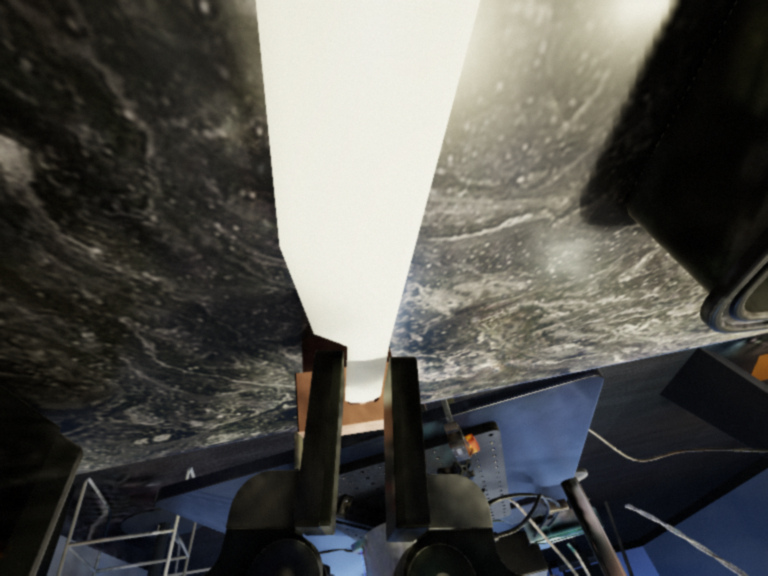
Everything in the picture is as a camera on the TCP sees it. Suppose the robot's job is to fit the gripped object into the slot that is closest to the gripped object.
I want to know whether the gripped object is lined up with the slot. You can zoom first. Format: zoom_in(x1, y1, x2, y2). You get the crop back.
zoom_in(300, 340, 400, 440)
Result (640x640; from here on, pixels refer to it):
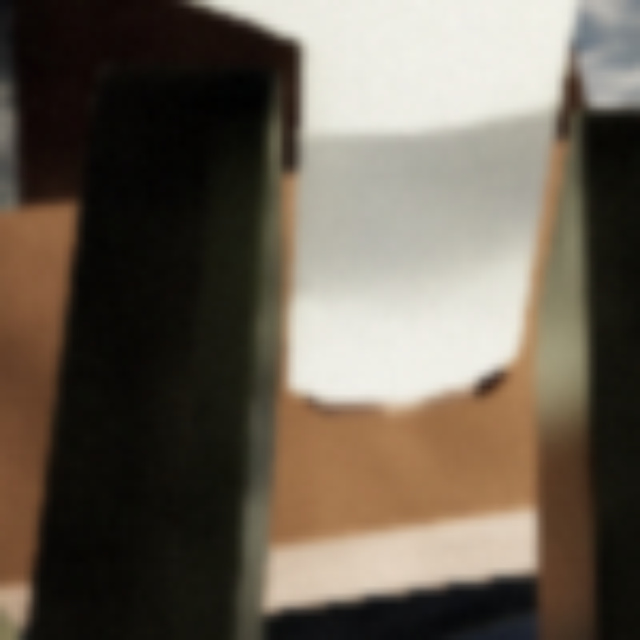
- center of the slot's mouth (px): (407, 391)
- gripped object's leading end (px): (405, 388)
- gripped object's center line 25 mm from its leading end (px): (403, 300)
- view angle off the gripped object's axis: 10°
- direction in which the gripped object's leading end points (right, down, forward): [-0.04, 0.44, 0.90]
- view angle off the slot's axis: 10°
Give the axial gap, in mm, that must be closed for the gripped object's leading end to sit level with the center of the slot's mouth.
Can't tell exactly when looking along the axis: probably 14 to 32 mm. A side view would help.
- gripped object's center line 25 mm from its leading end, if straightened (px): (432, 299)
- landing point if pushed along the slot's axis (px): (385, 454)
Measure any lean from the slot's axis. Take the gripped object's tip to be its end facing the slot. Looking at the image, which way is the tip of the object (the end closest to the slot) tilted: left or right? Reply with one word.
right
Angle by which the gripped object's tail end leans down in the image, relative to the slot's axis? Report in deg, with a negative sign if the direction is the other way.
0
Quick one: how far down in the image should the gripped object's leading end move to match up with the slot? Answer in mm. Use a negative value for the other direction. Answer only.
-4.2
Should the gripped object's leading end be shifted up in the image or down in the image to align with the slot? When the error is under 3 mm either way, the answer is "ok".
up
